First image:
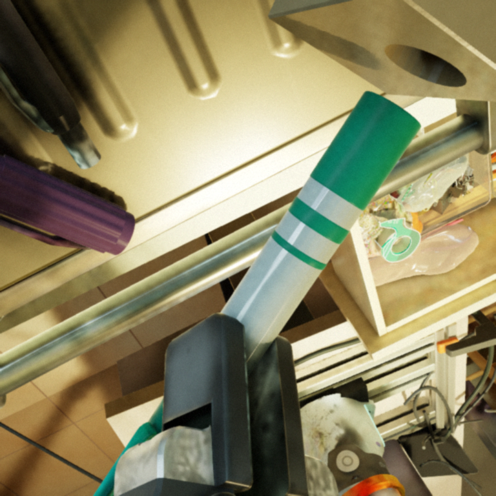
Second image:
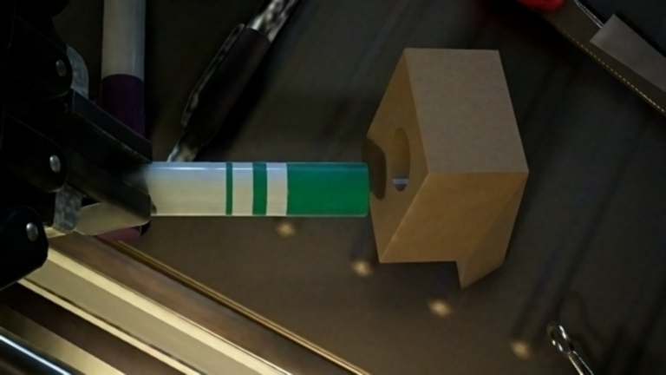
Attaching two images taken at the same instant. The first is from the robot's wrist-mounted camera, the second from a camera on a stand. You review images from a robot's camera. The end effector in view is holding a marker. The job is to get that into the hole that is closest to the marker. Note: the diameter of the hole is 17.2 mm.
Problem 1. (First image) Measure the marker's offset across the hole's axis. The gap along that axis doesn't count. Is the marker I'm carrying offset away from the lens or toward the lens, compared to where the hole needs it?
It's offset away from the lens.

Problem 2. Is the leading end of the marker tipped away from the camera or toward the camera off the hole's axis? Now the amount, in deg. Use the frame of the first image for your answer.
toward, 3°

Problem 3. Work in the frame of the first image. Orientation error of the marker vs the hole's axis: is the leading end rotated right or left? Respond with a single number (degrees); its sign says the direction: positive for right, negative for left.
+7

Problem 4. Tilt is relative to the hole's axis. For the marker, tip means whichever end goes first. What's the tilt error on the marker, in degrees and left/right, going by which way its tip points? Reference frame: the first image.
7° right

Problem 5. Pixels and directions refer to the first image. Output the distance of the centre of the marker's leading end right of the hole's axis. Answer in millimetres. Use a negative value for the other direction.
-1.8

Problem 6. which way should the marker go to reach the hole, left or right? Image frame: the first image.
right
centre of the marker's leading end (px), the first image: (393, 108)
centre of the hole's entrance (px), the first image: (424, 66)
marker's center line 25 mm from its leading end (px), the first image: (328, 205)
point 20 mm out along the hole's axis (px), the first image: (377, 158)
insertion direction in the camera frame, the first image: [0.43, -0.89, -0.12]
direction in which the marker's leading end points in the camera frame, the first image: [0.54, -0.82, -0.19]
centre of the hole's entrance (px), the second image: (400, 159)
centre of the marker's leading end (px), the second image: (366, 189)
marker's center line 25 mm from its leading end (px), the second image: (273, 189)
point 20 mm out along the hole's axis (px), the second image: (327, 159)
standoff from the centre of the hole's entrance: 7.8 mm
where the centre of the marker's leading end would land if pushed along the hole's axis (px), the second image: (393, 189)
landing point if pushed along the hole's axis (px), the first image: (410, 75)

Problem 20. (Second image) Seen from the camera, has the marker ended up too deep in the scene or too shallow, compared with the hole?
Too deep

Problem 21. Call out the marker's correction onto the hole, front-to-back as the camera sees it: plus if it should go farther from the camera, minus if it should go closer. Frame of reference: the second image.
-6.1 mm
